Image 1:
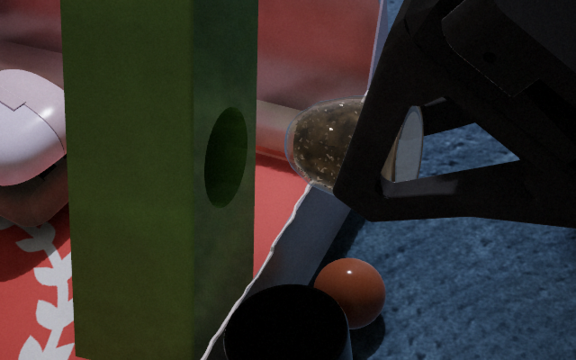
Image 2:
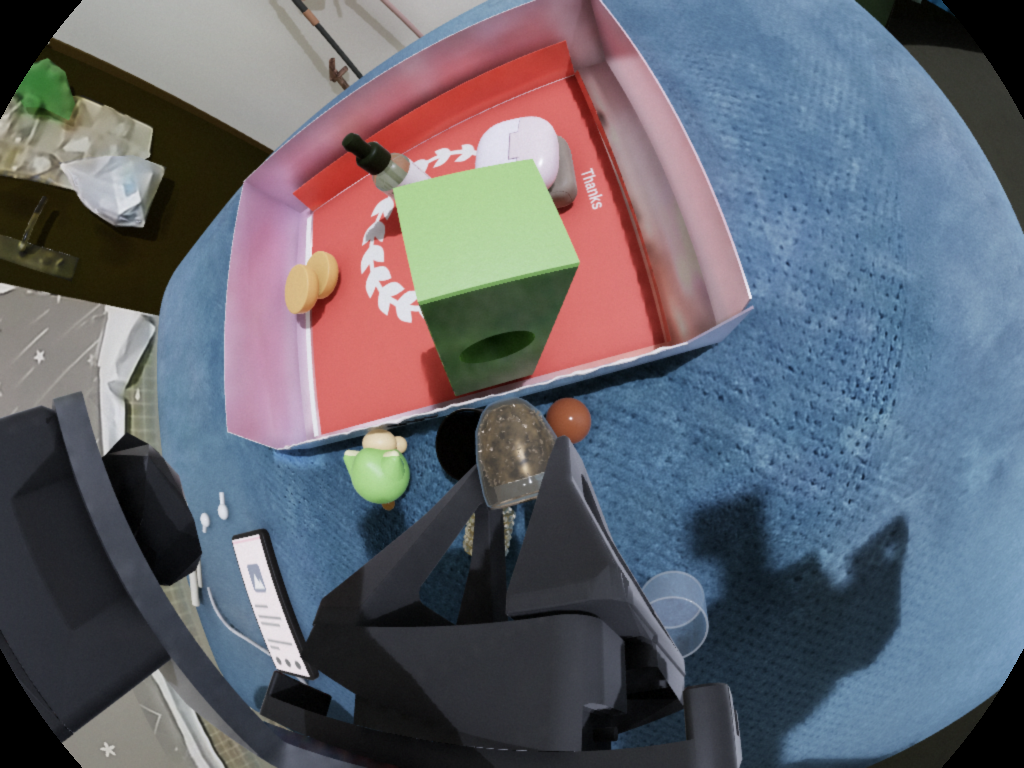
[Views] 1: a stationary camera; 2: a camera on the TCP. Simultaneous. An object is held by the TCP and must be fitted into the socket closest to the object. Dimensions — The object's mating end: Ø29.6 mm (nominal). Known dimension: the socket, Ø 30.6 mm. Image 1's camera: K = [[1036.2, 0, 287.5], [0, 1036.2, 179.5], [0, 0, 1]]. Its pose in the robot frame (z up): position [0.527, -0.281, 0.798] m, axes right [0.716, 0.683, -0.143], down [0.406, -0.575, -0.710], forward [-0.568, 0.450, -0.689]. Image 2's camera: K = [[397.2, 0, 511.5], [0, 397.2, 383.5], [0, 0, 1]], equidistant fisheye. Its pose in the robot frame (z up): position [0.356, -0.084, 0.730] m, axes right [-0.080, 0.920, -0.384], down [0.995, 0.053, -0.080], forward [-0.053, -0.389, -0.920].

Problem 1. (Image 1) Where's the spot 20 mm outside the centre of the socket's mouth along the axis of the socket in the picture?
[288, 167]
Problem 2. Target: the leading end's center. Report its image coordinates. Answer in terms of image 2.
[502, 402]
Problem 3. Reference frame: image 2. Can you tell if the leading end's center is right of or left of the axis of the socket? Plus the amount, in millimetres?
Left, 4.2 mm
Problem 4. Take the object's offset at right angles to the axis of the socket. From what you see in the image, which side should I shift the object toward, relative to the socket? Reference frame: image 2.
The right
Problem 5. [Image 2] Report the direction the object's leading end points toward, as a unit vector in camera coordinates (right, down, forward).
[-0.29, -0.93, 0.22]
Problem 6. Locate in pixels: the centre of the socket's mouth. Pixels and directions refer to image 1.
[226, 157]
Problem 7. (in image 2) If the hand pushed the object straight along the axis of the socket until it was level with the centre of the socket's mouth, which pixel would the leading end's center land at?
[484, 343]
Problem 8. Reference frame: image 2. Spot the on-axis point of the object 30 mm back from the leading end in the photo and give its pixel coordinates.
[527, 484]
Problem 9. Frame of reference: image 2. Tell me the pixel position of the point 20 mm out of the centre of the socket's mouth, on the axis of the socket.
[512, 396]
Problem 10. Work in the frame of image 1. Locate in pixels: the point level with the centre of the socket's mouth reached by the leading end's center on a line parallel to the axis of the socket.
[219, 130]
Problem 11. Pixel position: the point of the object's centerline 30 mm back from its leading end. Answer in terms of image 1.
[393, 152]
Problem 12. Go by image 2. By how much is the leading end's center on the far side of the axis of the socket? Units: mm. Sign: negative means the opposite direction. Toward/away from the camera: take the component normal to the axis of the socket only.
-10.4
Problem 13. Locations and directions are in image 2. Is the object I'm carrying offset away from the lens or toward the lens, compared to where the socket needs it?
It's offset toward the lens.
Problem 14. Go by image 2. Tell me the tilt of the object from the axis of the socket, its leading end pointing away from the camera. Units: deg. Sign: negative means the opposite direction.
1.1
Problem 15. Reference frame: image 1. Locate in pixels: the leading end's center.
[291, 140]
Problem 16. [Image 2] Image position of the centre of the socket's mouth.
[497, 348]
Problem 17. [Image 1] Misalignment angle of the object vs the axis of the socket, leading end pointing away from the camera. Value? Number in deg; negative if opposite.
0.5
